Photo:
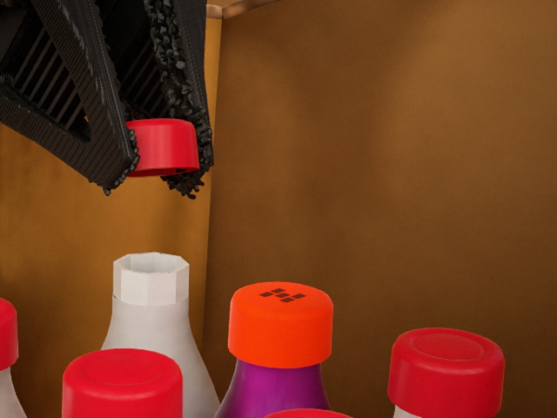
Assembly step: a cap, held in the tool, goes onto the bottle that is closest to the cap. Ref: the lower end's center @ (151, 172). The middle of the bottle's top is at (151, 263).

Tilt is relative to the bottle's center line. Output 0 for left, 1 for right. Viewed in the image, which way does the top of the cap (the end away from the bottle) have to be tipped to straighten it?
1

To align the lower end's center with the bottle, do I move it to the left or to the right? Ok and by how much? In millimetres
0 mm

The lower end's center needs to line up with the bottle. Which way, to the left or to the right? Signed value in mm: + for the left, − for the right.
0

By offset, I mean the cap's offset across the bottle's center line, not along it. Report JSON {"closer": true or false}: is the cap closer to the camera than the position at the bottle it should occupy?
{"closer": true}

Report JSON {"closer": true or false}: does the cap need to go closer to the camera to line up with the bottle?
{"closer": false}

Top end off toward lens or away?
away

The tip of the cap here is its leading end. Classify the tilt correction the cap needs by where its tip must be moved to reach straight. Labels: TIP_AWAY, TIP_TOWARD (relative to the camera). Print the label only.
TIP_AWAY
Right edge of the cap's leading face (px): (199, 169)
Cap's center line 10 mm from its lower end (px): (149, 140)
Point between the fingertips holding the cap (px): (163, 178)
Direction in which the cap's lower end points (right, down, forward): [0.08, 1.00, -0.05]
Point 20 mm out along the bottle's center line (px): (152, 202)
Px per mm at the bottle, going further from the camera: 0.9

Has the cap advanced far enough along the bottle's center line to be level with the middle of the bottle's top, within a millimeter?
No
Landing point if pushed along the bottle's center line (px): (149, 269)
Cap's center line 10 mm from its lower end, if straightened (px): (152, 140)
